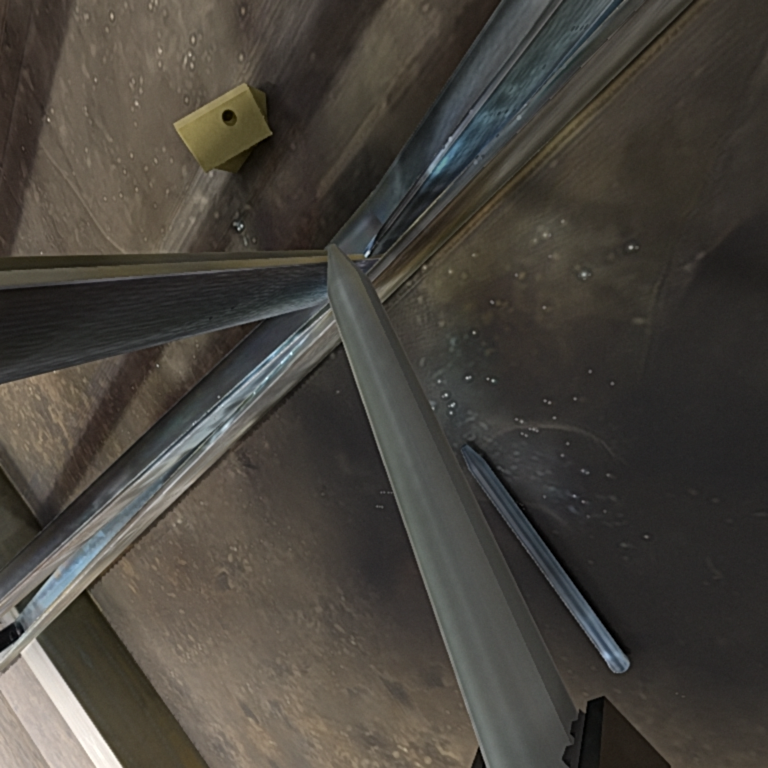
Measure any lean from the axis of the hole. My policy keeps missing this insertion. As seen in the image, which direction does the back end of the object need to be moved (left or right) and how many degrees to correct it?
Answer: Right, 9 degrees
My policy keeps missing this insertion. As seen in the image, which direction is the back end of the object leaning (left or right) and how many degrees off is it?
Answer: Left, 9 degrees
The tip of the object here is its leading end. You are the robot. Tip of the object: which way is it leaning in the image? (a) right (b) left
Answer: a
